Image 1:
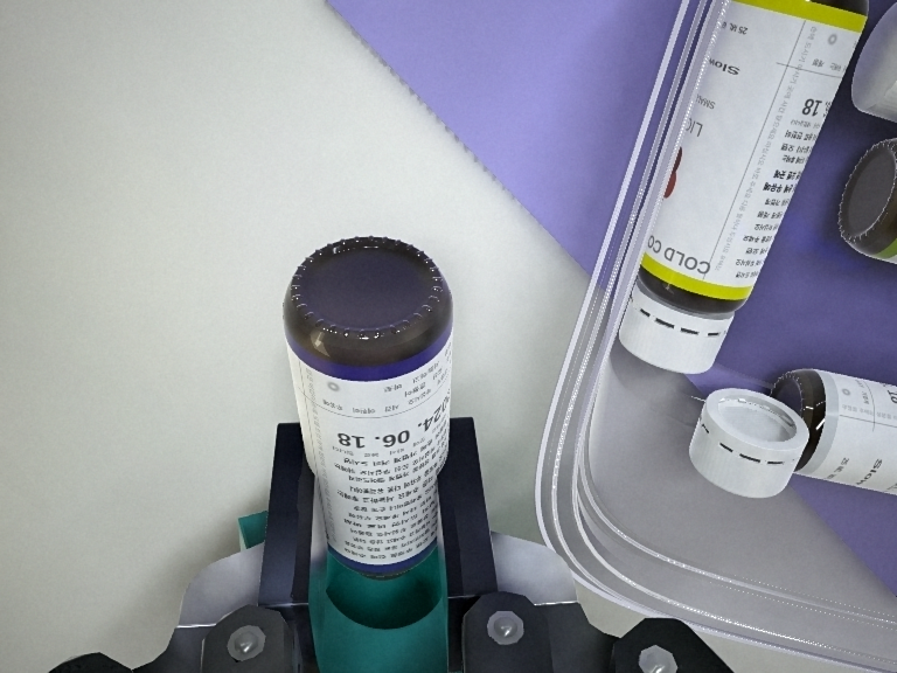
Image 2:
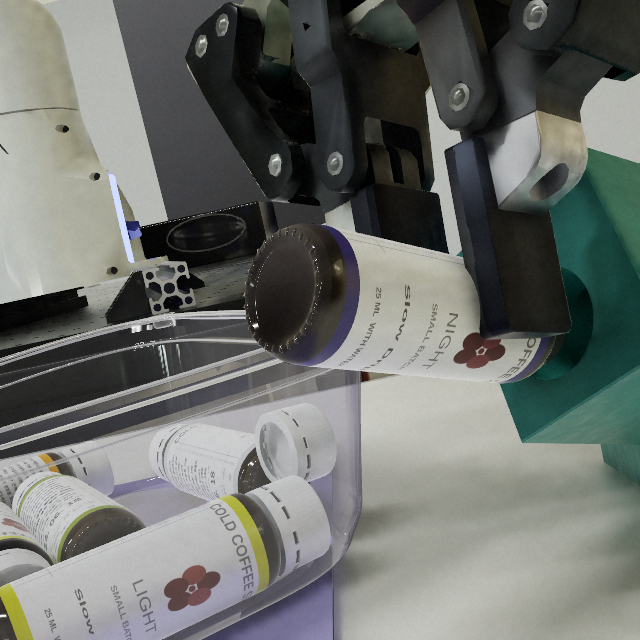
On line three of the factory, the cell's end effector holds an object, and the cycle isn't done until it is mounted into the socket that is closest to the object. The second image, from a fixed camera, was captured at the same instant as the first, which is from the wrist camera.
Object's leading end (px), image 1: [383, 543]
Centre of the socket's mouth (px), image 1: [385, 567]
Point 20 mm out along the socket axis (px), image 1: [394, 515]
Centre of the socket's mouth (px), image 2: [546, 322]
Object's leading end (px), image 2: [533, 330]
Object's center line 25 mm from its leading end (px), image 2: [458, 318]
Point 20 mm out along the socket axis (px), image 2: [481, 314]
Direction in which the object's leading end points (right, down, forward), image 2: [0.76, 0.10, 0.64]
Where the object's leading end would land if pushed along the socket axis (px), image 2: [550, 332]
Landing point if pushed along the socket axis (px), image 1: [381, 556]

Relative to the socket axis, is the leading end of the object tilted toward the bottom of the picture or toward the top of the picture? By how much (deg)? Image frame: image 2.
1° down

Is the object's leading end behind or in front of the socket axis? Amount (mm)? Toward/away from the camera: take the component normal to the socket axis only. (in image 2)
1 mm in front

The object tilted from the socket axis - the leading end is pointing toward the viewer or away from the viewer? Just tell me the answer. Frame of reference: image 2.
Away

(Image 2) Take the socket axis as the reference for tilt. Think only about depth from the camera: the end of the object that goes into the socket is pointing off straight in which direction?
Away from the camera

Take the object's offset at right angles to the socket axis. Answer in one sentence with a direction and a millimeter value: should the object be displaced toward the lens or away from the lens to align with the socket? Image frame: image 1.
It should be displaced 2 mm toward the lens.
